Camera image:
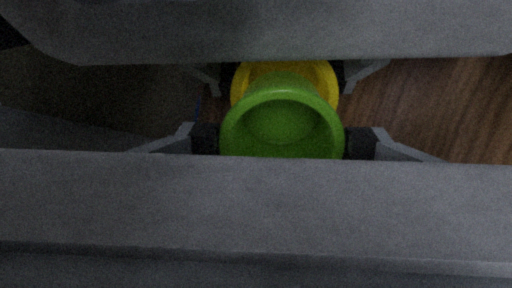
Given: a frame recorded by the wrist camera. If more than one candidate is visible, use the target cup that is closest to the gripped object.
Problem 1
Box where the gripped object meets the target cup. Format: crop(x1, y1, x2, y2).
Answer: crop(170, 20, 350, 200)
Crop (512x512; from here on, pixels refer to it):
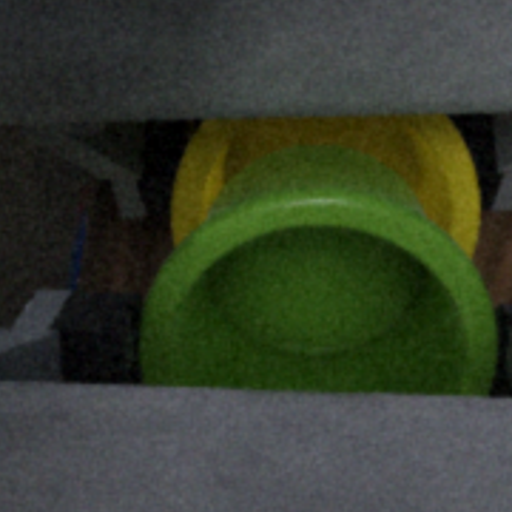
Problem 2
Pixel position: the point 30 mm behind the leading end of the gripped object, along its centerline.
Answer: [315, 338]
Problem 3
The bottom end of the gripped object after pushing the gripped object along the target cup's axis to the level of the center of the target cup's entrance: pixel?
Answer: [314, 242]
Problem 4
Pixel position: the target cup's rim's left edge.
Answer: [199, 234]
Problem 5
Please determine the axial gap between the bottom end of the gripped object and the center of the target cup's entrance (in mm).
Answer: 6.4 mm
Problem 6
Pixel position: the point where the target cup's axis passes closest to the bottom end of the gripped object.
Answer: [325, 234]
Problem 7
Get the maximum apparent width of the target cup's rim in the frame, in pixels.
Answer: 253 px
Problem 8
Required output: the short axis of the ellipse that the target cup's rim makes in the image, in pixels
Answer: 240 px
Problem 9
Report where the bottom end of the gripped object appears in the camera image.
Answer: [315, 254]
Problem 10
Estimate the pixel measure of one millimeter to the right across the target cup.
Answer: 5.7
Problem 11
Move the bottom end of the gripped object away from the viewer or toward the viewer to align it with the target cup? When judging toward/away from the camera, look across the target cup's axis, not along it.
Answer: Toward
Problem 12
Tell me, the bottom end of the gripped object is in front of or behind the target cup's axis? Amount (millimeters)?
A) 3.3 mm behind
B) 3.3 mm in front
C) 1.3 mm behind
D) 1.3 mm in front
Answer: A
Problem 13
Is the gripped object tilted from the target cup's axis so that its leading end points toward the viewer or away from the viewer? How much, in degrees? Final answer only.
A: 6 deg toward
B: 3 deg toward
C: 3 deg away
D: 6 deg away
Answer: A
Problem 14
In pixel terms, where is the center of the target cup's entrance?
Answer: [324, 223]
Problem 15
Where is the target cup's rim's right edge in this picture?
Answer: [452, 213]
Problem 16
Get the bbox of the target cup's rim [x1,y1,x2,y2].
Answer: [199, 96, 451, 338]
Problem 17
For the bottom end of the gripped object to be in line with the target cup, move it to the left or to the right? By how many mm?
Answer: Right, 2.0 mm
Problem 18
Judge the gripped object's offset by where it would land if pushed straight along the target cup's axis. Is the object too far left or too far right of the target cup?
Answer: left
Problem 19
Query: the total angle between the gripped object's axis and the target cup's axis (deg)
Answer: 6 deg
